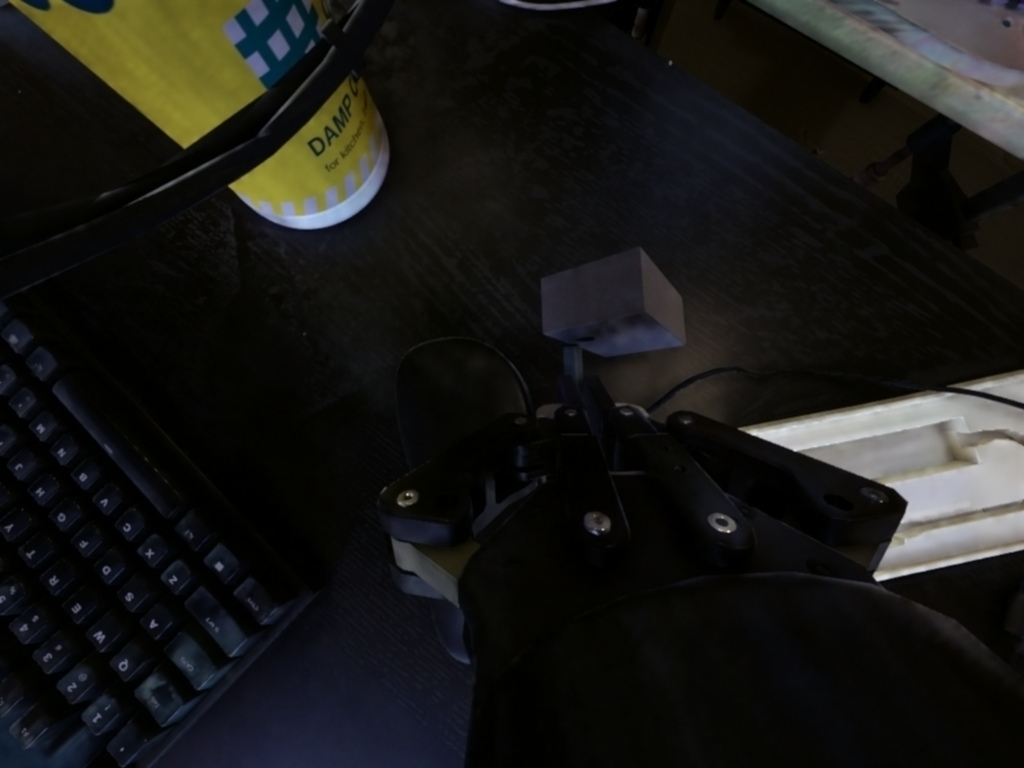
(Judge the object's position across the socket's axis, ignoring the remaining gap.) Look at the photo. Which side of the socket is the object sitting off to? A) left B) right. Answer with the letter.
A

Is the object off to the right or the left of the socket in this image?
The left

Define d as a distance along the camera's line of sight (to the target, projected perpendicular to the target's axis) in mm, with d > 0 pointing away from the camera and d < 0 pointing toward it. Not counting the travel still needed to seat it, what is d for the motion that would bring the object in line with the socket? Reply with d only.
3.5

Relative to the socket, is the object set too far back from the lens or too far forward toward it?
Too far forward toward the lens, 3.5 mm.
